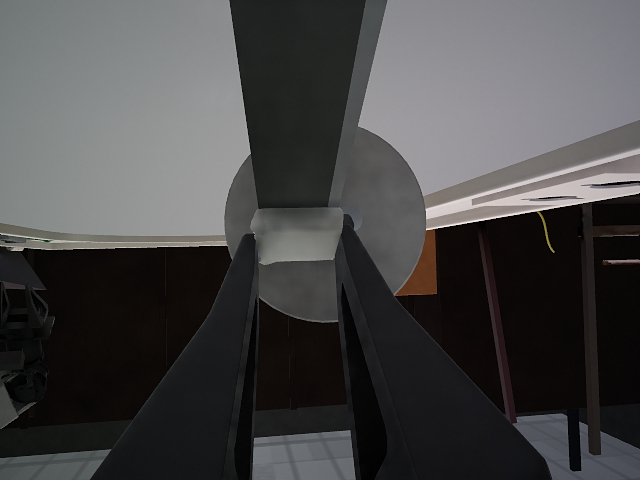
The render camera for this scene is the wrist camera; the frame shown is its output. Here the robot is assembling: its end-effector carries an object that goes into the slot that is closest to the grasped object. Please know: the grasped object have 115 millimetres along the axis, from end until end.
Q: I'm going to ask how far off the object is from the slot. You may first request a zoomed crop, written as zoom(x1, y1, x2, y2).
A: zoom(170, 100, 490, 420)
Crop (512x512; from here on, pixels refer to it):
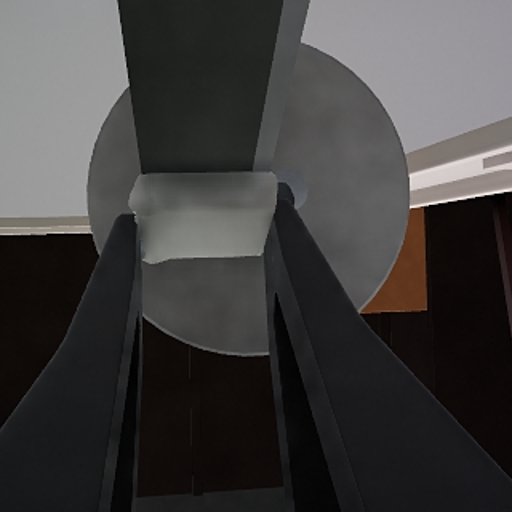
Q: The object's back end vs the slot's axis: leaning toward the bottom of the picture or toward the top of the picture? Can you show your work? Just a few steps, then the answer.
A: Leading end at (203, 246)
50 mm back along its center line: (211, 122)
If it were straight, that would be at (198, 239)
The difference has a component of 119.0 px toward the top of the picture
At about 8.4 px/mm, that's 119.0 / 8.4 = 14.2 mm
Its back end leans asin(14.2 / 50) = 16° that way, so its leading end points toward the bottom of the picture
Answer: up
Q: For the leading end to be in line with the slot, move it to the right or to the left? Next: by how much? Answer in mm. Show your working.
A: Leading end at (203, 246), slot at (249, 193)
Gap along the axis ≈ 33.9 mm
Pushed straight in, it lands at (206, 249)
Its miss has a component of 43.5 px to the left
Scale that way ≈ 4.62 px/mm
Offset = 43.5 / 4.62 = 9.4 mm
Answer: right, 9.4 mm
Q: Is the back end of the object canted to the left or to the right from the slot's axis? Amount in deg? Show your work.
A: Leading end at (203, 246)
50 mm back along its center line: (211, 122)
If it were straight, that would be at (198, 239)
The difference has a component of 12.7 px to the right
At about 8.43 px/mm, that's 12.7 / 8.43 = 1.5 mm
Its back end leans asin(1.5 / 50) = 2° that way, so its leading end points to the left
Answer: right, 2 deg
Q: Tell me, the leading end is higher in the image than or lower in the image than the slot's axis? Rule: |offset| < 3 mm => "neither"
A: lower
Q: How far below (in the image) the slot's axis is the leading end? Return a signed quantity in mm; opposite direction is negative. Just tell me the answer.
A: 12.1
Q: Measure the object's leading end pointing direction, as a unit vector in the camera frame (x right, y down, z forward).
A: [-0.06, 0.32, 0.94]
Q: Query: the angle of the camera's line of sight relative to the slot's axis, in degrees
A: 5 deg
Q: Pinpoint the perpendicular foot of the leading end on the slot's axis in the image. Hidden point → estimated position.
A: (257, 177)
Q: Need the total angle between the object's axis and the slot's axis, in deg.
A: 17 deg
